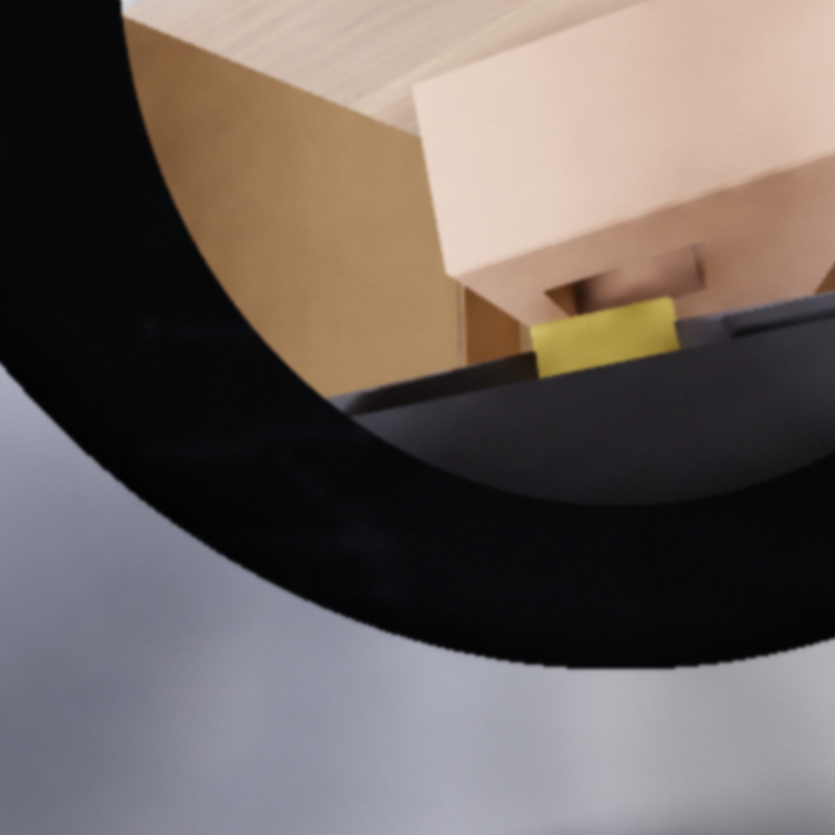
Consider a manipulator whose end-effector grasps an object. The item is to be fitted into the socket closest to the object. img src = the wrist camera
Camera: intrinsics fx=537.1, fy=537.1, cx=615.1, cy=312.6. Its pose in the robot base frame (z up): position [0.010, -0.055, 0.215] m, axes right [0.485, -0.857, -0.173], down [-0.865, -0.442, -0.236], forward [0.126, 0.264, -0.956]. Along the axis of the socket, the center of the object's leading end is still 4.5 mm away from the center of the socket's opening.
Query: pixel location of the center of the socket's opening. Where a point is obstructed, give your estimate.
(633, 290)

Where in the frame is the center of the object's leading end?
(608, 322)

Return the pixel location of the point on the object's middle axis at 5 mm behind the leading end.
(612, 344)

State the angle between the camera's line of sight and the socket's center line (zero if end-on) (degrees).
72.2 deg

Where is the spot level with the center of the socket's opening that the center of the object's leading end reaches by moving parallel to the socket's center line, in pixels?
(603, 304)

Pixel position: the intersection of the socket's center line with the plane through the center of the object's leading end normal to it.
(639, 308)

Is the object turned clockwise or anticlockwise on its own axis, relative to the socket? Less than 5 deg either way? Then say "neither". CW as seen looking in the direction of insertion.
neither

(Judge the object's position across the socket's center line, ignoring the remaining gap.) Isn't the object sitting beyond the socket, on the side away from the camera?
Yes

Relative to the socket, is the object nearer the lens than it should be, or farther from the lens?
Farther

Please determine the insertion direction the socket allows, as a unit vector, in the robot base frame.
[0.71, 0.70, 0.00]

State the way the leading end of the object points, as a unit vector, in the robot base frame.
[0.77, 0.64, 0.06]

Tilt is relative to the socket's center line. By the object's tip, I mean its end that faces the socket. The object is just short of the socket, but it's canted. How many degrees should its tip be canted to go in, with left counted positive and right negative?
+4.2°

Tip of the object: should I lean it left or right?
Left.

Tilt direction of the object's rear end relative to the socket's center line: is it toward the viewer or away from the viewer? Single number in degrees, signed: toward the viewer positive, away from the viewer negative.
-3.8

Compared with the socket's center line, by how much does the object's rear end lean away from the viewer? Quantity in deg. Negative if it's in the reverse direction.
+3.8
